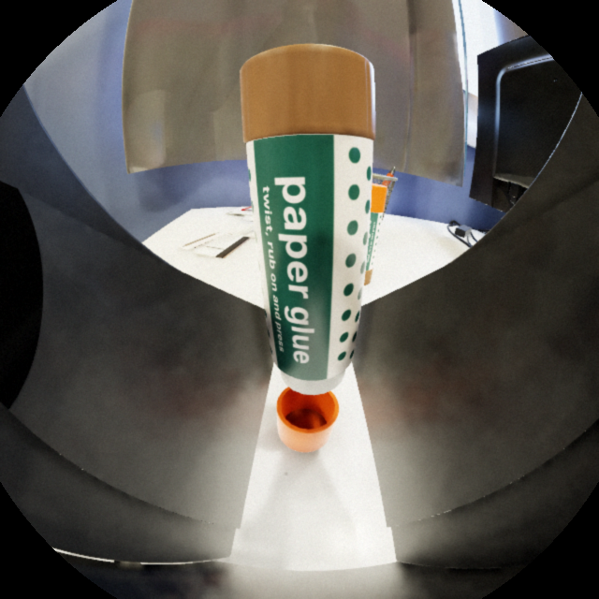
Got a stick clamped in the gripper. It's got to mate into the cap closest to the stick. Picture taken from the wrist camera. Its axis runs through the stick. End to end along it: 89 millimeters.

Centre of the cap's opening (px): (307, 405)
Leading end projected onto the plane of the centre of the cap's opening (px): (307, 409)
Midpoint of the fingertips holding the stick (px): (309, 324)
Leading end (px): (312, 368)
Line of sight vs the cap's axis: 32 degrees
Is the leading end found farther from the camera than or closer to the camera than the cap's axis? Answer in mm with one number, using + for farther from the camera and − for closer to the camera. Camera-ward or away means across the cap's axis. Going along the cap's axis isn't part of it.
-2.2
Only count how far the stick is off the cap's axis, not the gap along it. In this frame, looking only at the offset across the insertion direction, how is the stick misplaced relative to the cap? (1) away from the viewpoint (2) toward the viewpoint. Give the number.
2
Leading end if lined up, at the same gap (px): (313, 363)
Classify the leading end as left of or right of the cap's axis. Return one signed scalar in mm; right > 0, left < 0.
-0.1
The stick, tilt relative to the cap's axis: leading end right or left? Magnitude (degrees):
5 degrees right
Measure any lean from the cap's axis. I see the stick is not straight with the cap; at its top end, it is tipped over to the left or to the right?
It is tipped to the left.
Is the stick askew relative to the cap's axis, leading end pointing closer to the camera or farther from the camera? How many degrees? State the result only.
1 degree farther
